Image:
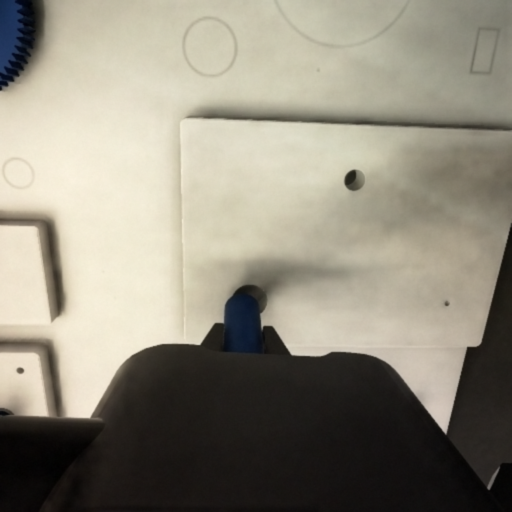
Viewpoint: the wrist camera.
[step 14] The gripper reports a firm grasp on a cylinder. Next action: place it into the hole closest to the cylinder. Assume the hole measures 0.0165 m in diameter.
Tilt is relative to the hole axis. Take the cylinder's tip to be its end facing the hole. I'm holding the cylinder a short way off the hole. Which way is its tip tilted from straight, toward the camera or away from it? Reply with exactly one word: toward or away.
toward
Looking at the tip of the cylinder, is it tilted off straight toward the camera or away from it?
Toward
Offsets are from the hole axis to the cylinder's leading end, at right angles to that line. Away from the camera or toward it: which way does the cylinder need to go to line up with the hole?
toward
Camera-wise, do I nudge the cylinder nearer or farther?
nearer
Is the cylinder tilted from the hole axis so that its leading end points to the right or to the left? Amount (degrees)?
Right, 0.4°
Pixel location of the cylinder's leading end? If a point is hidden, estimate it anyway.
(242, 308)
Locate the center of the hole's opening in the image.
(249, 301)
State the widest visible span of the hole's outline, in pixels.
35 px
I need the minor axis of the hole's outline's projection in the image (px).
32 px
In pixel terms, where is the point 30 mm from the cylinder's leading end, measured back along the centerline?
(243, 348)
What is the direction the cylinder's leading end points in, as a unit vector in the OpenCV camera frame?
[-0.04, -0.43, 0.90]
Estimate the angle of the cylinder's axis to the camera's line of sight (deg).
32.6°
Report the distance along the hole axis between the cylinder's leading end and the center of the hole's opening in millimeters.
3.2 mm
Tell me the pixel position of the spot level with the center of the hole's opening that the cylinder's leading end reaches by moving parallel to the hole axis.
(241, 305)
